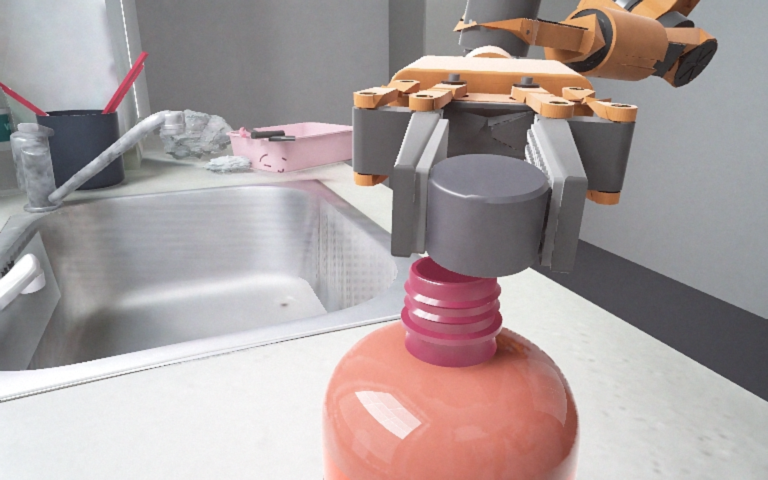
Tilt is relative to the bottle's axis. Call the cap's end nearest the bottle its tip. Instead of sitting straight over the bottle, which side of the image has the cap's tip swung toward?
Left
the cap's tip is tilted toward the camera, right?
no
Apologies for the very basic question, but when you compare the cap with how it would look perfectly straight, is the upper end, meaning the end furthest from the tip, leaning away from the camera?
No
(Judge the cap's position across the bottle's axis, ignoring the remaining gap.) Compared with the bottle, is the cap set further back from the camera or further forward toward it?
Further forward
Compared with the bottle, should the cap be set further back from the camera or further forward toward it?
Further back
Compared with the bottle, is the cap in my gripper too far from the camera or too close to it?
It's too close to the camera.
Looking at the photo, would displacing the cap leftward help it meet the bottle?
Yes
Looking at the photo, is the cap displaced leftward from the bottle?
No
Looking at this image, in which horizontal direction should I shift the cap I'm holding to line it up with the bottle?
To the left.
